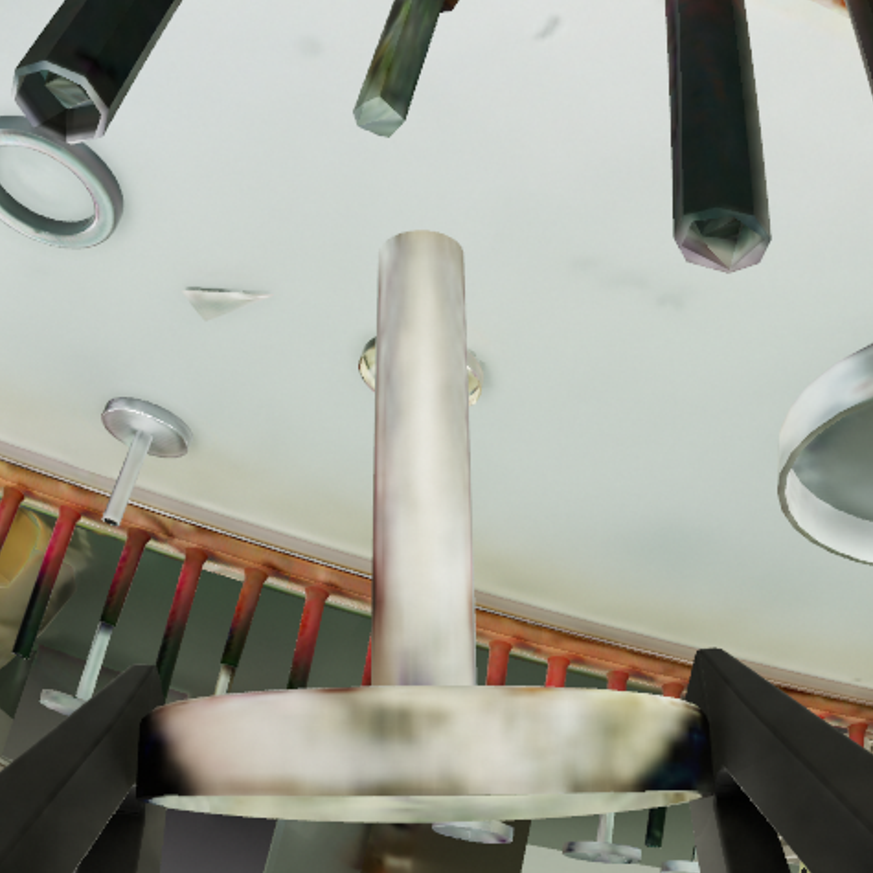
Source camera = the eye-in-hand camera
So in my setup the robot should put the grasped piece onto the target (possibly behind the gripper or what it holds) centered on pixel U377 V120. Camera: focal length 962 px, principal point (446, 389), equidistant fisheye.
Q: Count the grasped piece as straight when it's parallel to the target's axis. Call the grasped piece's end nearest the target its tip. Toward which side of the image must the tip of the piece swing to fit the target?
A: Right

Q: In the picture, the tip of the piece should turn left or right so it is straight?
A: right

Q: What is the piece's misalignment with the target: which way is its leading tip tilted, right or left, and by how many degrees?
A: Left, 13.3 degrees

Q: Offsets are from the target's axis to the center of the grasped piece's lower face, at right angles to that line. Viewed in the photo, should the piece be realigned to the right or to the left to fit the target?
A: Left

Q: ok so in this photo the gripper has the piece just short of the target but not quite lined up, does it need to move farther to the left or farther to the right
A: farther to the left

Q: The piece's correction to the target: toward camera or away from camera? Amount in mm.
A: Away from camera, 4 mm.

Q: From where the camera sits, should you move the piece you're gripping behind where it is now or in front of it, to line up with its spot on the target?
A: Behind
